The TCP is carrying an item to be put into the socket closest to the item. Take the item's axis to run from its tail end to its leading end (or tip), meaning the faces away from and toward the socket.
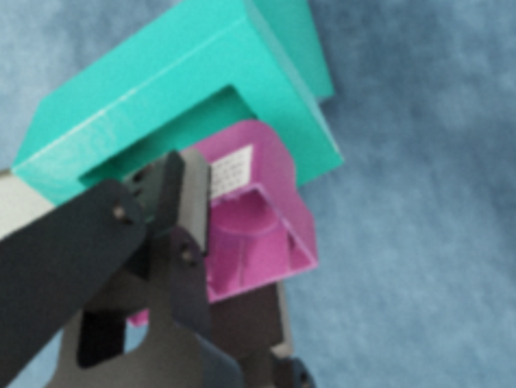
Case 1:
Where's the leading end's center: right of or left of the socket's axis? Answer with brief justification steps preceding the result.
Leading end at (205, 179), socket at (178, 164)
Gap along the axis ≈ 6.2 mm
Pushed straight in, it lands at (204, 167)
Its miss has a component of 25.4 px right
Scale that way ≈ 2.9 px/mm
Offset = 25.4 / 2.9 = 8.8 mm
So: Right
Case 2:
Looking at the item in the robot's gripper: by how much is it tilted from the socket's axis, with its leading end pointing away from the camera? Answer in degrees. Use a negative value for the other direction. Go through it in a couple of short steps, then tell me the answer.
Leading end at (205, 179)
10 mm back along its center line: (201, 198)
If it were straight, that would be at (207, 200)
The difference has a component of 1.3 px toward the camera
At about 2.3 px/mm, that's 1.3 / 2.3 = 0.6 mm
Its tail end leans asin(0.6 / 10) = 3° that way, so its leading end points away from the camera
So: 3
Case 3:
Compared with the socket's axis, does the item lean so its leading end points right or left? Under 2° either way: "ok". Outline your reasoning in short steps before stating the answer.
Leading end at (205, 179)
10 mm back along its center line: (201, 198)
If it were straight, that would be at (207, 200)
The difference has a component of 5.5 px left
At about 3.14 px/mm, that's 5.5 / 3.14 = 1.8 mm
Its tail end leans asin(1.8 / 10) = 10° that way, so its leading end points right
So: Right
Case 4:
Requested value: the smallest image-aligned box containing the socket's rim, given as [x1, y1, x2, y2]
[75, 82, 282, 231]
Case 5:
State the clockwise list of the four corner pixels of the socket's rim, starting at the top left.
(75, 178), (231, 82), (282, 151), (137, 231)
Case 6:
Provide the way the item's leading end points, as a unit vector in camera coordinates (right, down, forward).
[0.11, -0.55, 0.83]
